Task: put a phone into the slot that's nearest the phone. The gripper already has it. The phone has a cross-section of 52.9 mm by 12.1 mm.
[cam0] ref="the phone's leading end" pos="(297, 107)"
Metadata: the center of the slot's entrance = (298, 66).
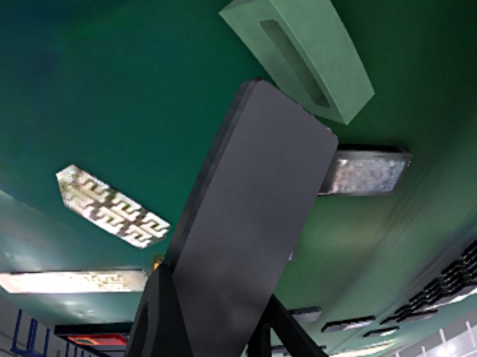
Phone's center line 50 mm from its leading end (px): (252, 211)
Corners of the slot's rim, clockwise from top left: (257, 21), (275, 18), (332, 109), (314, 104)
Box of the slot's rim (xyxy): [257, 18, 332, 109]
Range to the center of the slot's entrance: 14.0 cm
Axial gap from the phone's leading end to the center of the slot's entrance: 18 mm
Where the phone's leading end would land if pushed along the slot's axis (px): (321, 83)
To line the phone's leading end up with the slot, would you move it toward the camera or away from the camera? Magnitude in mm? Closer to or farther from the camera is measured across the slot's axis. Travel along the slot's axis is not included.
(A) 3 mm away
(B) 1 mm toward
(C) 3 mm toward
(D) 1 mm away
A
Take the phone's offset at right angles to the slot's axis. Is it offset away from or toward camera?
Toward
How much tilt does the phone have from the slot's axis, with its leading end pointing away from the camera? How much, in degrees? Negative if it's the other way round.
3
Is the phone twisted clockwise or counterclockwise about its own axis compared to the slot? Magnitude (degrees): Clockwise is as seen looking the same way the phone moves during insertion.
Counterclockwise, 9 deg
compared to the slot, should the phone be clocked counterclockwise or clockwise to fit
clockwise
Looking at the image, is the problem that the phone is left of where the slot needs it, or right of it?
It's right of it.
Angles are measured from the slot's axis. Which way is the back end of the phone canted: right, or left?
It's canted right.
